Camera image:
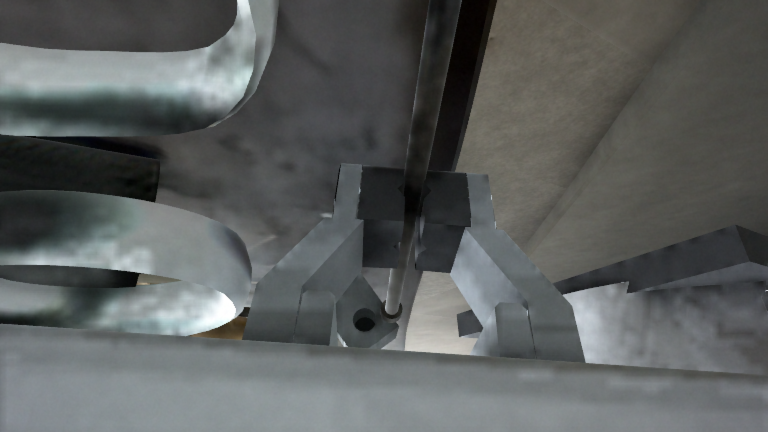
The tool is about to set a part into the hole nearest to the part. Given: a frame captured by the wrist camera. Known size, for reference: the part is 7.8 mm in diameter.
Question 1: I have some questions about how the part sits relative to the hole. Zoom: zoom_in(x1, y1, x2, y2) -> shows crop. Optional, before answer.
zoom_in(320, 240, 460, 380)
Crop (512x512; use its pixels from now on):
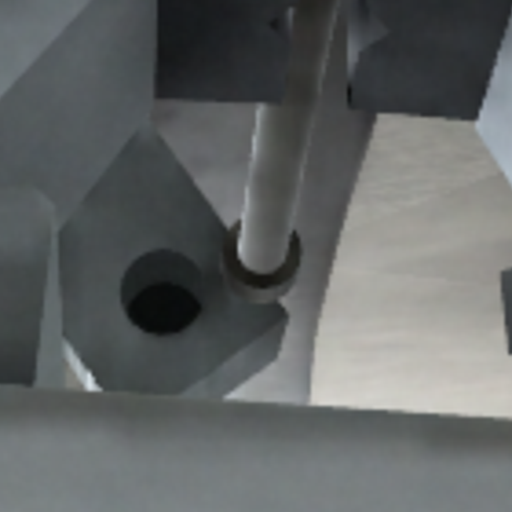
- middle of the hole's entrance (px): (162, 291)
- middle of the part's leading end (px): (259, 265)
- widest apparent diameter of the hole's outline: 87 px
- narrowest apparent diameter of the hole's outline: 84 px
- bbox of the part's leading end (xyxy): [220, 228, 298, 303]
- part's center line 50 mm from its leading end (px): (301, 25)
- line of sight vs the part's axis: 21.1°
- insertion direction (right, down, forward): [-0.03, 0.42, 0.91]
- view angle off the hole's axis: 11.7°

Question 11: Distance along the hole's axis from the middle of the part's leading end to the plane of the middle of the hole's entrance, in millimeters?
Hard to tell when looking along the axis: probably 1 to 19 mm. A look from the side would settle it.
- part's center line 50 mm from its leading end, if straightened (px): (287, 114)
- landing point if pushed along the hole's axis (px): (258, 273)

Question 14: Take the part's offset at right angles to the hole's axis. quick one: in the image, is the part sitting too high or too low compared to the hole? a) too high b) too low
a

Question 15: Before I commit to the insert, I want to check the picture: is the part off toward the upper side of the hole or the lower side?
It's off toward the upper side in the picture.

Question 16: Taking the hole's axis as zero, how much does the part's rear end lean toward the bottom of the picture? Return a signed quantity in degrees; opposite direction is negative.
-8.3

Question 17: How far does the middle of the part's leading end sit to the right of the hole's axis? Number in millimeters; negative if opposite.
9.8

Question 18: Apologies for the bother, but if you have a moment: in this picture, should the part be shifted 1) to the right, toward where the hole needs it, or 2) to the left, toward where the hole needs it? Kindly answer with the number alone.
2
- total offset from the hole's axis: 10.0 mm
